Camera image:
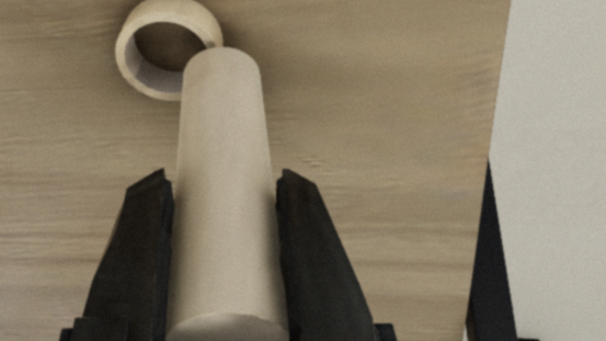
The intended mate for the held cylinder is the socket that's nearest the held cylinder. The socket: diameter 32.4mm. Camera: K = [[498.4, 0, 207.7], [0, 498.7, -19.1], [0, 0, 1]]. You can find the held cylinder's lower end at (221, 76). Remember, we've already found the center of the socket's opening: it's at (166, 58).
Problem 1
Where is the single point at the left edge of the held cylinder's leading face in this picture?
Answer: (183, 71)

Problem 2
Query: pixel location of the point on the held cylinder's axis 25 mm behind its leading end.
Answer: (222, 126)

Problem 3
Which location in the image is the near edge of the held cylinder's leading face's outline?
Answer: (229, 47)

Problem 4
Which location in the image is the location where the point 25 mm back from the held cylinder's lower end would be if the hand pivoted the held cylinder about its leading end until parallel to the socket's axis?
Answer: (215, 122)

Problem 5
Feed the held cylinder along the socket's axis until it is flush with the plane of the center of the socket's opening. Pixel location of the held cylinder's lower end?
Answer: (222, 72)

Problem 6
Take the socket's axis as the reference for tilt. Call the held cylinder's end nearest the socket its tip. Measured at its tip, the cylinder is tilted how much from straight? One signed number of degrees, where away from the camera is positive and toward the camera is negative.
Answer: -3°

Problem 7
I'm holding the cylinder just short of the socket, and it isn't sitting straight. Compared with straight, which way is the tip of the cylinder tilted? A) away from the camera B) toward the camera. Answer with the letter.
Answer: B

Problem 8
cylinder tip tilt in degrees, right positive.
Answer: -7

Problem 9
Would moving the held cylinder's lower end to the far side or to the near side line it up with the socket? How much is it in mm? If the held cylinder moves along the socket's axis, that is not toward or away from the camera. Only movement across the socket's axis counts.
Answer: 1 mm to the near side

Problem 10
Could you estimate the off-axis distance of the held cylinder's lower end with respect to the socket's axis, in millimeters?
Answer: 22
